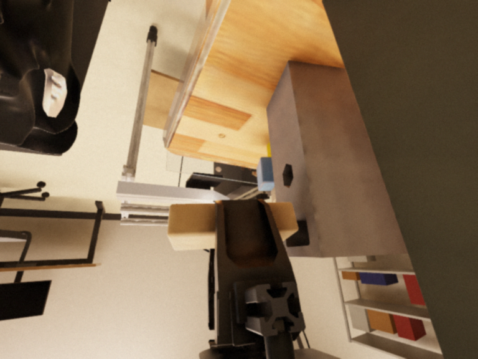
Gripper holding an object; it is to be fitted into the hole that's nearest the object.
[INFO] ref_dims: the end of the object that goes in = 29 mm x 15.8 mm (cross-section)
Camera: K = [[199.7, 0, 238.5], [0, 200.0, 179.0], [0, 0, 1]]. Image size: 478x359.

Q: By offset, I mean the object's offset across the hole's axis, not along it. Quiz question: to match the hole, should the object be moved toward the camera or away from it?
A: Away from it

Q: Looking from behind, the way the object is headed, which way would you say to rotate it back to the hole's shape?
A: Clockwise.

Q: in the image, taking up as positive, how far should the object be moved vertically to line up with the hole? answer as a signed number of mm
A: -3.8 mm
